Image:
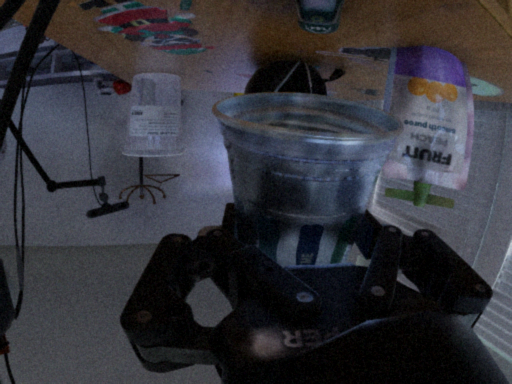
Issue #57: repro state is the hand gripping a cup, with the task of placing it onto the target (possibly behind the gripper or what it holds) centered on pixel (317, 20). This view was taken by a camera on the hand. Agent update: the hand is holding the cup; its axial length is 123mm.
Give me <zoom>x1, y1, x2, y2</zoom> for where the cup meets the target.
<zoom>120, 0, 400, 280</zoom>
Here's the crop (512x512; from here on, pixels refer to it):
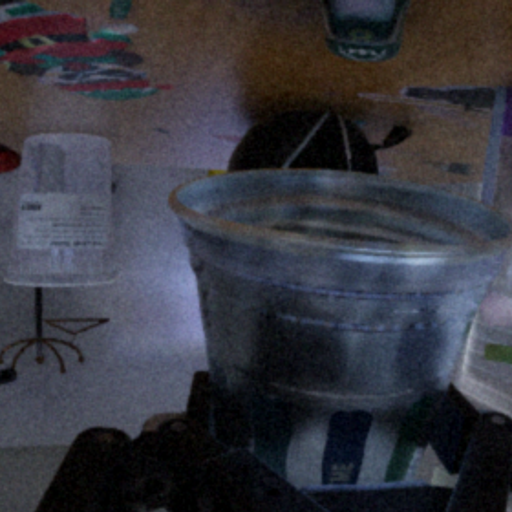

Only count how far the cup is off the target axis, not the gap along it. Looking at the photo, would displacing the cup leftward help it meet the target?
No

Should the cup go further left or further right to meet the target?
right

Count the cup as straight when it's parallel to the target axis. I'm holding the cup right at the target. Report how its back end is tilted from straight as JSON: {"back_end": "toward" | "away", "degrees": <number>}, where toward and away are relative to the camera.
{"back_end": "away", "degrees": 16}

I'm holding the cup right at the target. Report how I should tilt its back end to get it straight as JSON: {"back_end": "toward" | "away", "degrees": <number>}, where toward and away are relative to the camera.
{"back_end": "toward", "degrees": 16}
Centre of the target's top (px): (361, 36)
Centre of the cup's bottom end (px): (345, 192)
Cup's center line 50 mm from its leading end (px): (329, 349)
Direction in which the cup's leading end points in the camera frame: [0.02, -0.86, -0.51]
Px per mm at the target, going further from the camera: 1.4
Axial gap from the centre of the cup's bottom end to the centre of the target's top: 47.4 mm
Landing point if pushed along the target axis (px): (355, 36)
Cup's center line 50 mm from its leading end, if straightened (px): (327, 367)
